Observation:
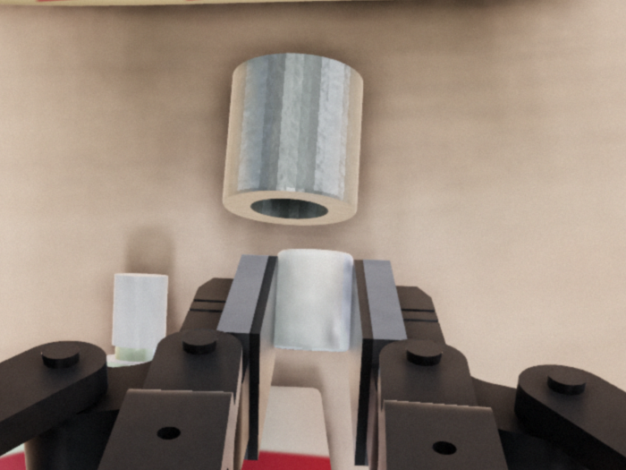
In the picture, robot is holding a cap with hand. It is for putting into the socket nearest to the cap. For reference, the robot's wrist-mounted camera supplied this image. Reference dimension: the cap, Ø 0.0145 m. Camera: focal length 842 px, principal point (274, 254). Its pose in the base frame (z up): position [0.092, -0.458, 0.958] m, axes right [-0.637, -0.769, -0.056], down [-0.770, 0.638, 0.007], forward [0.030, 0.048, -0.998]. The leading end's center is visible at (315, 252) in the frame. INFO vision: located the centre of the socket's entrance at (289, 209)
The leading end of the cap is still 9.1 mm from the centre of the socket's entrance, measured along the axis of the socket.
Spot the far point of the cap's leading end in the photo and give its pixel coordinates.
(314, 256)
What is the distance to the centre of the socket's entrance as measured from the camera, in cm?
16.7 cm
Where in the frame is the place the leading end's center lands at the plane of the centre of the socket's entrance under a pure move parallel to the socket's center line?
(318, 207)
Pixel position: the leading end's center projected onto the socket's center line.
(286, 253)
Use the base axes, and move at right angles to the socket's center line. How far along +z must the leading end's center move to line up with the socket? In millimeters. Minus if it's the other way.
-2.8
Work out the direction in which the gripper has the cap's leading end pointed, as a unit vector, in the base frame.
[0.73, -0.67, -0.10]
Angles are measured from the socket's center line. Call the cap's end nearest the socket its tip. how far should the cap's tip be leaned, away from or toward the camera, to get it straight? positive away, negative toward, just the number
+6°
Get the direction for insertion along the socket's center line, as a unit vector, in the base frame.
[0.72, -0.67, -0.21]
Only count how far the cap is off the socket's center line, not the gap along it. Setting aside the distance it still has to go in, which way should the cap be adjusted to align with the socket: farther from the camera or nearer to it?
Farther
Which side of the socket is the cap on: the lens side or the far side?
the lens side
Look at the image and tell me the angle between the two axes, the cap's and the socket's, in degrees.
6
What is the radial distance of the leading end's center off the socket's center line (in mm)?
6.4
